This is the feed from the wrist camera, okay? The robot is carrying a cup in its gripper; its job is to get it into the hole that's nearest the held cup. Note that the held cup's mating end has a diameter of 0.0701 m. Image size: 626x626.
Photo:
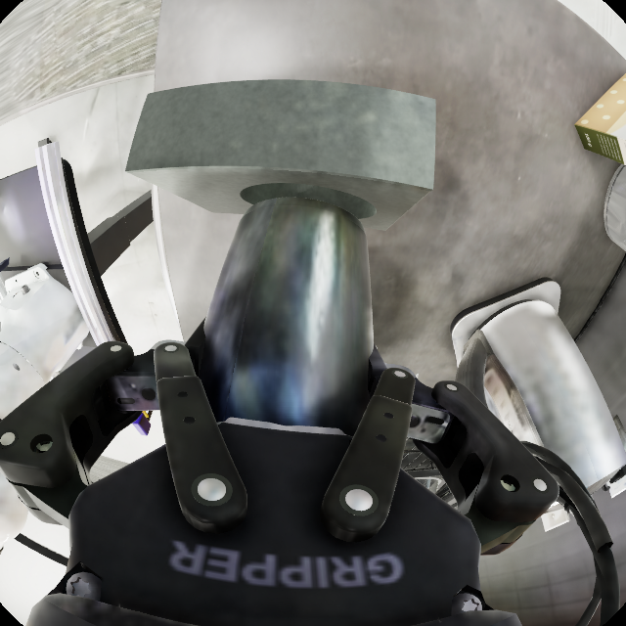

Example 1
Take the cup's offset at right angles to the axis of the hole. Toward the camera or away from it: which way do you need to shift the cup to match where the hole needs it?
Away

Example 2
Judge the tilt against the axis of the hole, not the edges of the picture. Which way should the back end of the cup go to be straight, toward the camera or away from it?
Away from the camera, by 17°.

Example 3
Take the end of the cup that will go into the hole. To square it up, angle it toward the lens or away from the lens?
Toward the lens
